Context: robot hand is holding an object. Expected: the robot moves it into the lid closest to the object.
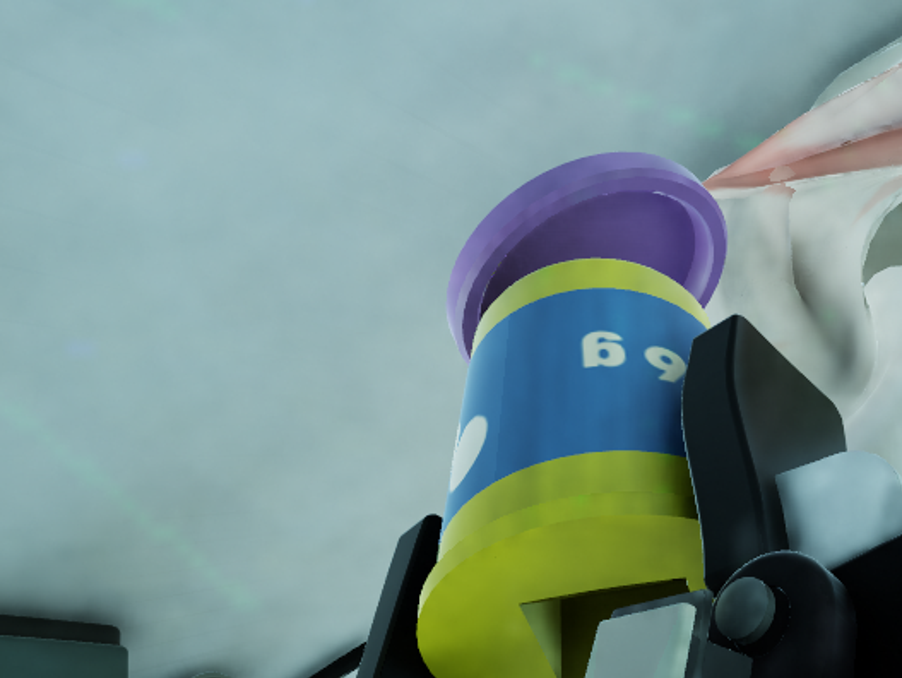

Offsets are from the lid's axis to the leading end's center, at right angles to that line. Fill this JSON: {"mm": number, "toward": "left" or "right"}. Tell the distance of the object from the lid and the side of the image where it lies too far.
{"mm": 5.2, "toward": "left"}

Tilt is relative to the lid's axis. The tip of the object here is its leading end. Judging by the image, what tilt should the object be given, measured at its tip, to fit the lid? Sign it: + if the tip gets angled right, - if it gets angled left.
-18°

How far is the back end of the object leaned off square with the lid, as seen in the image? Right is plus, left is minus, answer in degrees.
-18°

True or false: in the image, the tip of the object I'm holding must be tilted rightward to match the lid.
False

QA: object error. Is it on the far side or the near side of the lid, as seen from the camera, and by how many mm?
Near side, 5.4 mm

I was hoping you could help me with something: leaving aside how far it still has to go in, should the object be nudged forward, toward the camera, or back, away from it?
back

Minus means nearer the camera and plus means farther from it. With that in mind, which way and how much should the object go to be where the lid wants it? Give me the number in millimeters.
+5.4 mm

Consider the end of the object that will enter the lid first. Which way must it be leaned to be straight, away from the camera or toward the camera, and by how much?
Toward the camera, 11°
